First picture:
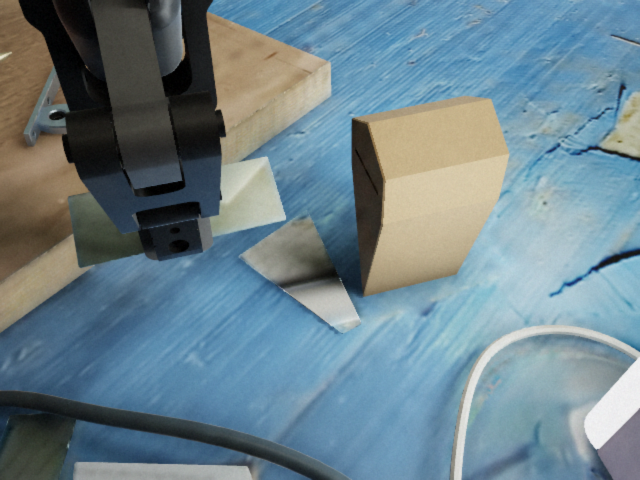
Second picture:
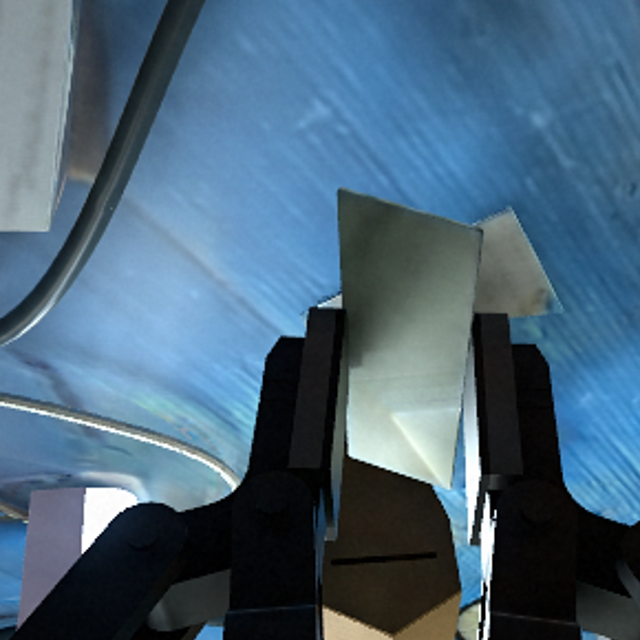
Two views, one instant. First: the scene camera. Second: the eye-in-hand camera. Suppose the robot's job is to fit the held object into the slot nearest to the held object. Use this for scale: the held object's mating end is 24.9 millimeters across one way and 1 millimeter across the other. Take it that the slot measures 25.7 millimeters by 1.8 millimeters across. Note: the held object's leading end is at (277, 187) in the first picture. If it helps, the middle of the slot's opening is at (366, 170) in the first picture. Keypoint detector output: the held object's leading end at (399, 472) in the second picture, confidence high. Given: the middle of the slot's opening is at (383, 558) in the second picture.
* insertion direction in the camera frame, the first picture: [0.96, -0.22, 0.16]
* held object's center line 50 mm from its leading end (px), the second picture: (405, 302)
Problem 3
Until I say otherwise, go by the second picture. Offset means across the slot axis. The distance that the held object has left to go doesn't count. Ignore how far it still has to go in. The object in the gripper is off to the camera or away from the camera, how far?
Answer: Away from the camera, 2.5 mm.
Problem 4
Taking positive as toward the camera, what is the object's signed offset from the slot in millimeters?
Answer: -2.5 mm
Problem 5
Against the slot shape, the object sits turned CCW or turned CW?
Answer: CW
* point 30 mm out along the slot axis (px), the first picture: (283, 187)
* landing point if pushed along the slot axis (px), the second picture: (395, 550)
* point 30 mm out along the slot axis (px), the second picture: (386, 485)
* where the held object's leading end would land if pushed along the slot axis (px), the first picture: (363, 169)
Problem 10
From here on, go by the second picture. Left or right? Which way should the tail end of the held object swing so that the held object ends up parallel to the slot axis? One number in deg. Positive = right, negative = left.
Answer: 0
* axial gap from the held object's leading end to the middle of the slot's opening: 31.5 mm
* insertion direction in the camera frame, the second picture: [-0.02, 0.66, 0.75]
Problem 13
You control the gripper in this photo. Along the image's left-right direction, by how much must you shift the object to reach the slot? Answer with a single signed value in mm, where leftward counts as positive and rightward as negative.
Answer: +2.6 mm
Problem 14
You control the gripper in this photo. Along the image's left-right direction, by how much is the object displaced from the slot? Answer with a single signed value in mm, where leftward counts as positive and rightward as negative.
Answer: -2.6 mm
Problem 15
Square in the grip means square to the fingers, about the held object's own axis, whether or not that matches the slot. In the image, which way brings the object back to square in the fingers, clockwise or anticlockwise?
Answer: anticlockwise
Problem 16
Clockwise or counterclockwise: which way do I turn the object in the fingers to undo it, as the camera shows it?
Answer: counterclockwise
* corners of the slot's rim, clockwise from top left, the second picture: (330, 559), (436, 551), (437, 558), (330, 566)
